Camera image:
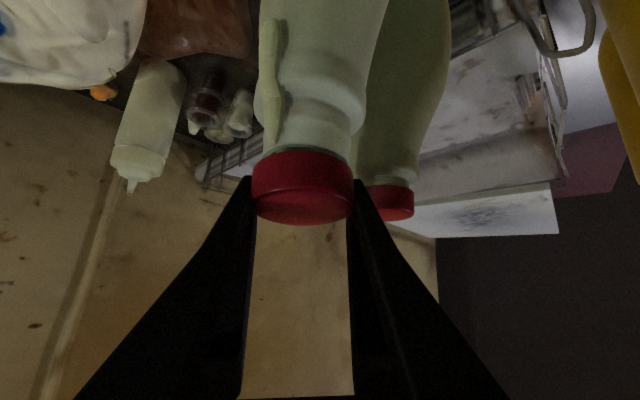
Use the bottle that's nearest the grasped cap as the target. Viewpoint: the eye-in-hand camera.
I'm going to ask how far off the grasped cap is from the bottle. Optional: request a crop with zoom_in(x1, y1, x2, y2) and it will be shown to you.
zoom_in(230, 110, 370, 250)
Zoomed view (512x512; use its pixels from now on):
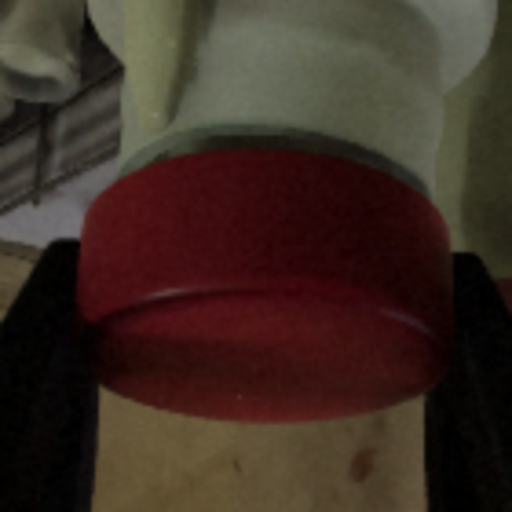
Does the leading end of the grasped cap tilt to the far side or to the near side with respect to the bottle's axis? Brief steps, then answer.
If it were straight, the grasped cap would be seen about 69° from end-on
It's seen about 62° from end-on
Its rear end leans 69 - 62 = 7° to the near side, so its leading end points to the far side
Answer: far side
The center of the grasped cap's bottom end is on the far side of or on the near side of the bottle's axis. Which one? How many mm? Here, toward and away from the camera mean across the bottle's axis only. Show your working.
Leading end at (268, 251), bottle at (269, 204)
Gap along the axis ≈ 4.6 mm
Pushed straight on, it lands at (271, 211)
Its miss has a component of 6.9 px to the far side
Scale that way ≈ 3.88 px/mm
Offset = 6.9 / 3.88 = 1.8 mm
Answer: far side, 1.8 mm
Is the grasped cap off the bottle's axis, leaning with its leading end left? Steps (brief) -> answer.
Leading end at (268, 251)
10 mm back along its center line: (266, 338)
If it were straight, that would be at (260, 342)
The difference has a component of 5.1 px right
At about 9.85 px/mm, that's 5.1 / 9.85 = 0.5 mm
Its rear end leans asin(0.5 / 10) = 3° that way, so its leading end points left
Answer: yes
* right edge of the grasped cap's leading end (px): (446, 259)
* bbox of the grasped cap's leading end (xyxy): [82, 147, 450, 323]
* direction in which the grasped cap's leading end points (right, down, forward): [0.00, -0.92, 0.39]
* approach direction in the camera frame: [0.06, -0.96, 0.29]
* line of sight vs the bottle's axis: 66°
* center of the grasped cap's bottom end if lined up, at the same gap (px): (266, 244)
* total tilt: 7°
